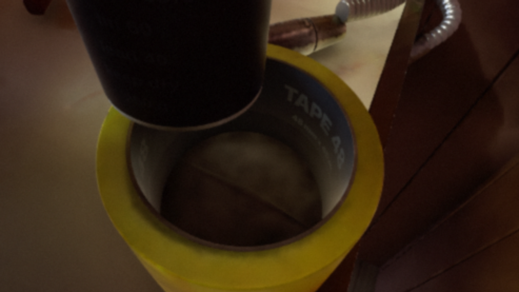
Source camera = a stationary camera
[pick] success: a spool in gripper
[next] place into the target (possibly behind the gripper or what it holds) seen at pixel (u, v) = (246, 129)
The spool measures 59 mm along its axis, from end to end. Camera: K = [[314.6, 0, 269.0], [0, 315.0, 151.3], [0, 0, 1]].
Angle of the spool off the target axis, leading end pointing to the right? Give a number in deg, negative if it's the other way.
-1
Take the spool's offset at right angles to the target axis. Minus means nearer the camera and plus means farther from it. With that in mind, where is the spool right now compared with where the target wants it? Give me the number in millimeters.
+16.0 mm
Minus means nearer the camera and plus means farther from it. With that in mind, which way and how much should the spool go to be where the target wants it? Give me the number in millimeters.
-16.0 mm
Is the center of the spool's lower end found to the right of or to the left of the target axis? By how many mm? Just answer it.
left, 18.6 mm
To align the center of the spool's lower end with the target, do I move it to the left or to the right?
right
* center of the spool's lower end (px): (186, 73)
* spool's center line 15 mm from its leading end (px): (181, 32)
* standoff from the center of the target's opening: 11.9 mm
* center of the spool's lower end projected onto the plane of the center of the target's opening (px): (190, 99)
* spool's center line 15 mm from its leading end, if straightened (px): (180, 32)
